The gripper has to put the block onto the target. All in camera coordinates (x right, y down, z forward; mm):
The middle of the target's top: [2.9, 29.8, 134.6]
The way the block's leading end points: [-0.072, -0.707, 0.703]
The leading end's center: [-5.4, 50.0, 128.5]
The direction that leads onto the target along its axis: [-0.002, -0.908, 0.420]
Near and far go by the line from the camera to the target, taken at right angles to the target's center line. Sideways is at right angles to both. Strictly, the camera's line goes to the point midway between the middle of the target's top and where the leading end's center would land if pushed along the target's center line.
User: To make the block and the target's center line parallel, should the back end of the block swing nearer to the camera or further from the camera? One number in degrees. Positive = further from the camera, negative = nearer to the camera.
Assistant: 20
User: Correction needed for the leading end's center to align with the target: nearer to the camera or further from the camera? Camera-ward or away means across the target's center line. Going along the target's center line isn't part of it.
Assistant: Nearer
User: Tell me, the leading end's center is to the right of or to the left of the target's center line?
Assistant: Left
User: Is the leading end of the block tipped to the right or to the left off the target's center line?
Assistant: Left
